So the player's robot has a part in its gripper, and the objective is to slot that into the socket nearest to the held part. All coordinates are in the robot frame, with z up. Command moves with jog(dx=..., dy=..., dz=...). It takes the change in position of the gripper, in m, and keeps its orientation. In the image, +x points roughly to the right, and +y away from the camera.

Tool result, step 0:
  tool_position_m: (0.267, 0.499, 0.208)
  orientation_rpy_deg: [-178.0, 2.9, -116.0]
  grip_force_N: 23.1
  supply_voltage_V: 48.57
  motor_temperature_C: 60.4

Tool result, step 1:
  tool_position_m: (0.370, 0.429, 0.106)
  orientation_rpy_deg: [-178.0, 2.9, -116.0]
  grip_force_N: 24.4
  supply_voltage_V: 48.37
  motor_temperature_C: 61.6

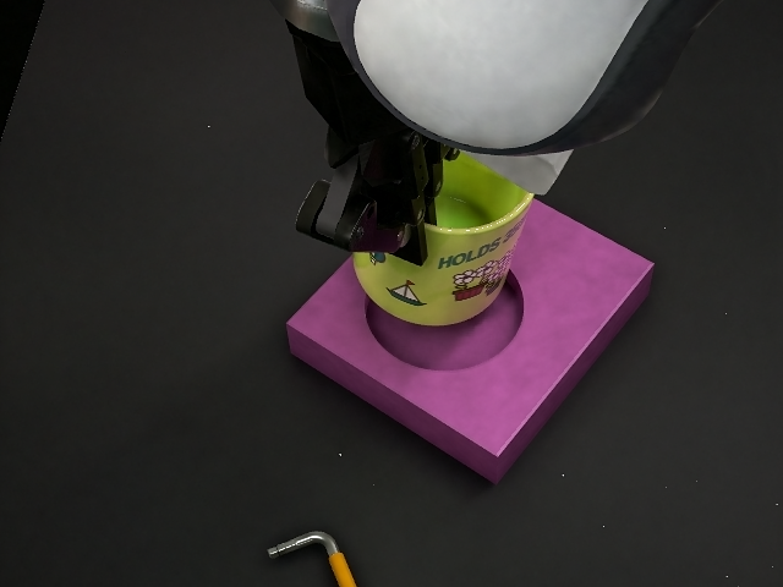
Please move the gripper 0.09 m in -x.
jog(dx=-0.090, dy=0.000, dz=0.000)

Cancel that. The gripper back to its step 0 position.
jog(dx=-0.103, dy=0.070, dz=0.102)

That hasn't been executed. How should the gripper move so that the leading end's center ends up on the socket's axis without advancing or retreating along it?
jog(dx=0.008, dy=-0.022, dz=0.000)

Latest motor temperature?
61.6 C
